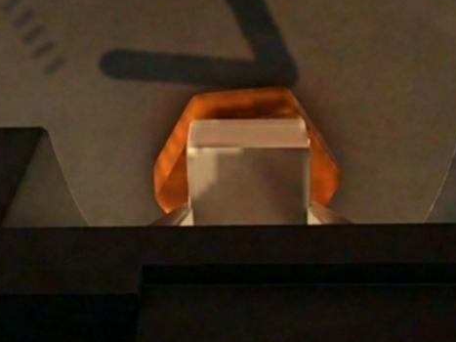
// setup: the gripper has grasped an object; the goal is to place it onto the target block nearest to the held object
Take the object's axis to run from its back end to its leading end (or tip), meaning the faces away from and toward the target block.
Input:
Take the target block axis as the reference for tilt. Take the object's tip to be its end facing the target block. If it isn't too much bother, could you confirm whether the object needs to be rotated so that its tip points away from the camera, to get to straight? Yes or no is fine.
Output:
No
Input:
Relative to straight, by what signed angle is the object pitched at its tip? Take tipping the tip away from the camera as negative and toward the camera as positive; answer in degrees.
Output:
-8°
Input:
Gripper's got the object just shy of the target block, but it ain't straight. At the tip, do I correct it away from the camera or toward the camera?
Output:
Toward
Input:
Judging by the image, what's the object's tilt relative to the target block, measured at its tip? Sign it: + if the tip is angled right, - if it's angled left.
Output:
7°
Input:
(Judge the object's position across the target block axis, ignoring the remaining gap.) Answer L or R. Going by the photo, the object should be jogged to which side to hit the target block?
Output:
R
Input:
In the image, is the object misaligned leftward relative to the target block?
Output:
Yes
